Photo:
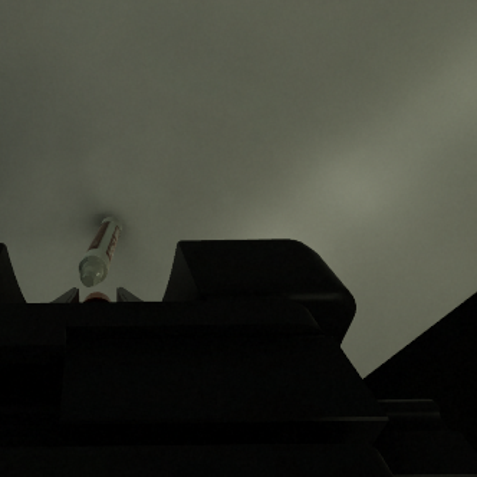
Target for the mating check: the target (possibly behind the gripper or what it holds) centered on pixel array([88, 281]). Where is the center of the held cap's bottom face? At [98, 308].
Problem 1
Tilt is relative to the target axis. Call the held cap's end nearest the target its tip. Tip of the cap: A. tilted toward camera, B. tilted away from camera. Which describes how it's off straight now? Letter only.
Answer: B
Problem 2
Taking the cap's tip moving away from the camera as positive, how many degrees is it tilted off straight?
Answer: 14°
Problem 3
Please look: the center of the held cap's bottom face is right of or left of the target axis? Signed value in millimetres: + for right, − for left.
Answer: +8.5
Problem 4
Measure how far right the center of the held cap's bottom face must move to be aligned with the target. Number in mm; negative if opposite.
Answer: -8.5
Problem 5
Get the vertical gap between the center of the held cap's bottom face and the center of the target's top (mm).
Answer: 18.6 mm
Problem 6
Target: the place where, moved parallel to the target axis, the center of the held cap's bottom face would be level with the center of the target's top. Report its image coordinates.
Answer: [102, 290]
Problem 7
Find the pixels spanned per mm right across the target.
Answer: 1.9
